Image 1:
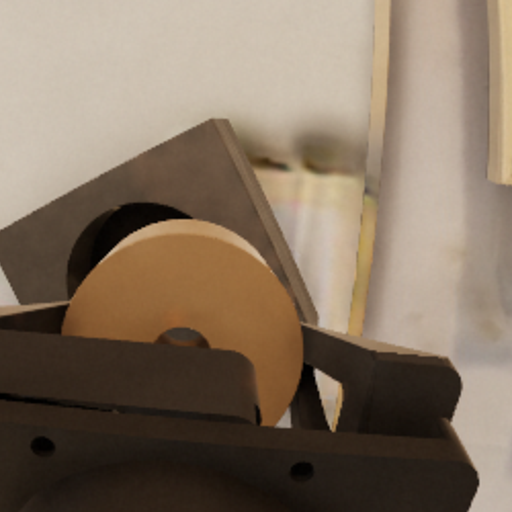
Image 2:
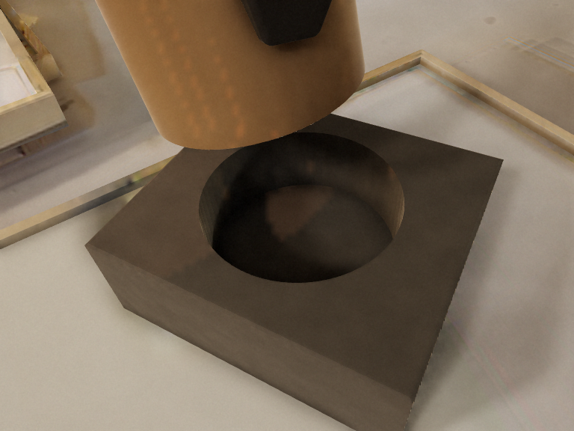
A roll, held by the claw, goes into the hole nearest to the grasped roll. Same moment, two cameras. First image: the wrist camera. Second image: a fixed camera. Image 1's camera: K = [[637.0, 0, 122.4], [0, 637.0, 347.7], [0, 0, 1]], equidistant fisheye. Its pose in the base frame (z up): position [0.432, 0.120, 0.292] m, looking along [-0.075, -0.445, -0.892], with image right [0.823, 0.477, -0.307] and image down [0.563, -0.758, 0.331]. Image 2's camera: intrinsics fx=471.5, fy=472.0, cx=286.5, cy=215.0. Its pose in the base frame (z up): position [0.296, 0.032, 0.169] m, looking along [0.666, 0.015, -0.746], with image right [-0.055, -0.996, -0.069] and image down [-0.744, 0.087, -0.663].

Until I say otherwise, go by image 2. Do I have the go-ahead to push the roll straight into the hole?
Not yet. Swing the roll's rear end 9° right and 8° to the near side, pivoting on its leading end. Move the roll 10 mm right and 20 mm to the near side. Then slide it straight in.
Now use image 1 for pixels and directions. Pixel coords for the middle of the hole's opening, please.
[146, 288]
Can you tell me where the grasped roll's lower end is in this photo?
[184, 317]
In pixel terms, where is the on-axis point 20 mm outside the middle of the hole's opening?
[131, 301]
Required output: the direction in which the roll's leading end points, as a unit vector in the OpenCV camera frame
[0.11, -0.28, 0.95]
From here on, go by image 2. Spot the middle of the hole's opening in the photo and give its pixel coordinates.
[300, 196]
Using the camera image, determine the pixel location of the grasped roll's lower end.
[258, 89]
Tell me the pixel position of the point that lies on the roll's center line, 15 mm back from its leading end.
[244, 44]
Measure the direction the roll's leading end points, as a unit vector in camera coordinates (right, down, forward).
[0.24, 0.74, 0.63]
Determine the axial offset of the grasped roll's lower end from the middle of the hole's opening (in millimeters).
30
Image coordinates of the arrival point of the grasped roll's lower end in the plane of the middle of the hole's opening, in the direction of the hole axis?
[267, 160]
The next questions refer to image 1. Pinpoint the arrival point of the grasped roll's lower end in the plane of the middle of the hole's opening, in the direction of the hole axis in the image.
[200, 294]
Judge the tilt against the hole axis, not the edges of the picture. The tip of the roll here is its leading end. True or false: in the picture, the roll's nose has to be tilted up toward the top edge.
True
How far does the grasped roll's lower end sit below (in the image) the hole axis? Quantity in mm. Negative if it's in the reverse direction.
1
